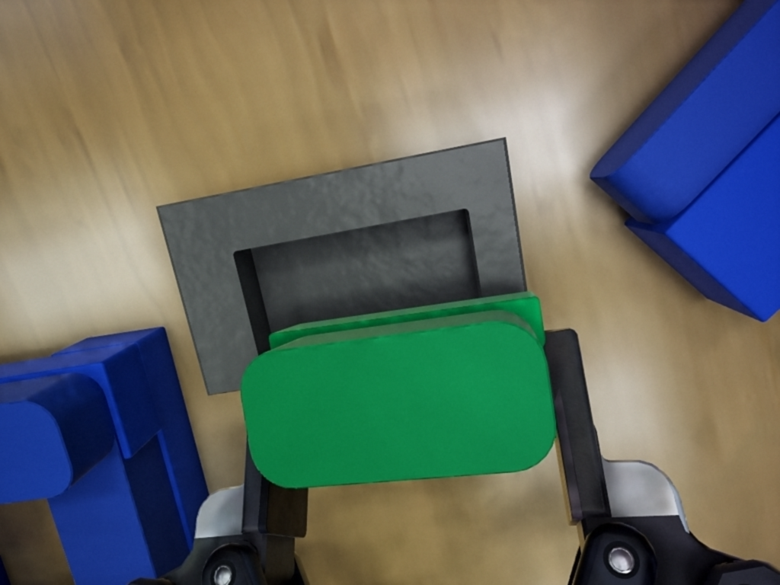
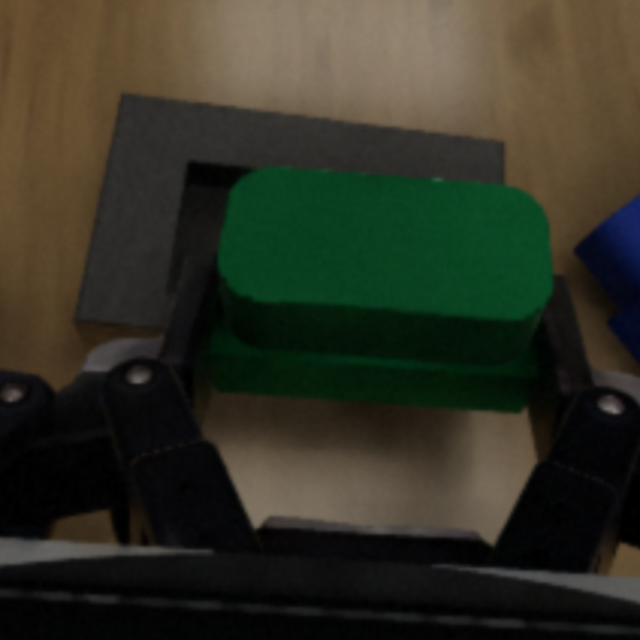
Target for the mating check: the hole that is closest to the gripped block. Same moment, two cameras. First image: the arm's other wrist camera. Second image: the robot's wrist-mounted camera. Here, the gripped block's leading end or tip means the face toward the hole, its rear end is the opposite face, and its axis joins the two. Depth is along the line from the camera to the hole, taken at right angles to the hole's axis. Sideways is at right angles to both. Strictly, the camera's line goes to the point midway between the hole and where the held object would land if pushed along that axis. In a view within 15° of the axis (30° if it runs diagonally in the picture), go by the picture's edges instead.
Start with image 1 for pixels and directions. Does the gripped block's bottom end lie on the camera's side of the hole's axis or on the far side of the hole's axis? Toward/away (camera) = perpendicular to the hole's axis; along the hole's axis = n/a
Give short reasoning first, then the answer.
Image 1: leading end at (418, 366), hole at (359, 289)
Image 2: leading end at (373, 331), hole at (318, 242)
Let g be the gap along the axis, d the offset away from image 1's camera, and s the offset to the right in image 1
s ≈ 20.4 mm
In image 1 it looks 9.3 mm out along the axis: 0.24 g + 0.93 d - 0.29 s = 9.3
In image 2 it looks -14.3 mm out along the axis: 0.35 g - 0.92 d - 0.2 s = -14.3
Solving: g = 8.2 mm, d = 14.2 mm
Final answer: Far side
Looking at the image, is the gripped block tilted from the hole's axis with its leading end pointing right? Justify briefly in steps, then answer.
Leading end at (418, 366)
30 mm back along its center line: (397, 396)
If it were straight, that would be at (416, 417)
The difference has a component of 23.2 px left
At about 4.85 px/mm, that's 23.2 / 4.85 = 4.8 mm
Its rear end leans asin(4.8 / 30) = 9° that way, so its leading end points right
Final answer: Yes
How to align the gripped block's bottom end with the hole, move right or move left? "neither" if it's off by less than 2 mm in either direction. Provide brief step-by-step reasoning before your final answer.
Leading end at (418, 366), hole at (359, 289)
Gap along the axis ≈ 8.3 mm
Pushed straight in, it lands at (419, 356)
Its miss has a component of 74.4 px right
Scale that way ≈ 3.64 px/mm
Offset = 74.4 / 3.64 = 20.4 mm
Final answer: Left
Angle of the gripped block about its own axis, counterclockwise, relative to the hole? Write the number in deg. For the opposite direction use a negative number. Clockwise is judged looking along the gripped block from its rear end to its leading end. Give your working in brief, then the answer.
Across its leading end, its midline runs from (305, 380) to (542, 352)
Matched to the hole, that would run from (306, 381) to (542, 351)
So it's rolled about 0°
Final answer: 0
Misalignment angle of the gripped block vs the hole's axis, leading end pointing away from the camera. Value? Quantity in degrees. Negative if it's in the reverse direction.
+6
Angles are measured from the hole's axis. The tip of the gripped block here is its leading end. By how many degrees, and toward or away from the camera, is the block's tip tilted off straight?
6 degrees, away from the camera.
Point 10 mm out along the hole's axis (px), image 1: (354, 297)
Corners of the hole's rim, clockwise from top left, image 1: (232, 251), (468, 207), (487, 327), (260, 363)
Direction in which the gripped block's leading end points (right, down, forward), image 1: [0.20, -0.07, 0.98]
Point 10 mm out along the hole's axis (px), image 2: (323, 227)
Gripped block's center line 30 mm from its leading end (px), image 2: (383, 264)
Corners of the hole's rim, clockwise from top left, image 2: (187, 160), (457, 192), (454, 326), (164, 296)
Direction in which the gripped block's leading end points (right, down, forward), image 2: [-0.07, 0.61, 0.79]
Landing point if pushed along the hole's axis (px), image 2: (367, 340)
